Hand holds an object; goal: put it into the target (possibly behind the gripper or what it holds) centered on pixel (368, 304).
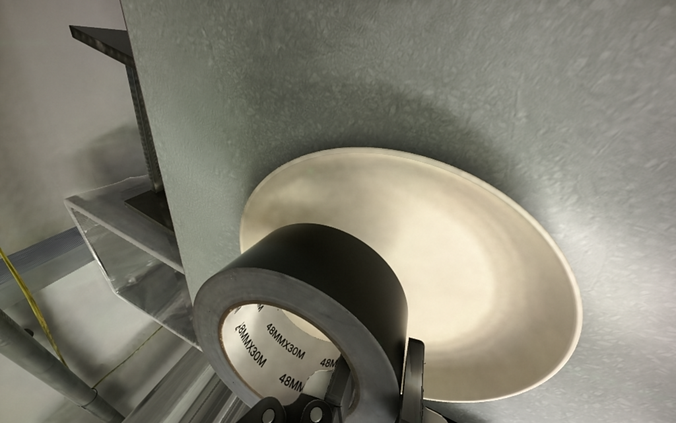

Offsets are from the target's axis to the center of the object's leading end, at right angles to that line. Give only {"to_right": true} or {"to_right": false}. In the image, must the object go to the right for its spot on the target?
{"to_right": true}

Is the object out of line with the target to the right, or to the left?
left

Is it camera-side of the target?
Yes.

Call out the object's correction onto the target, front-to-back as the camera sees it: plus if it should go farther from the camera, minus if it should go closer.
+16 mm

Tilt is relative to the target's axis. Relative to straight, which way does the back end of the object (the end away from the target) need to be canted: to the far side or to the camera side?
Far side

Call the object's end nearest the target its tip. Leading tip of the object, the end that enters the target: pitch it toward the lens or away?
Toward the lens

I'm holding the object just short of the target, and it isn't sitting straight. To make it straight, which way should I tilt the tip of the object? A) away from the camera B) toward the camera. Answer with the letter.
B
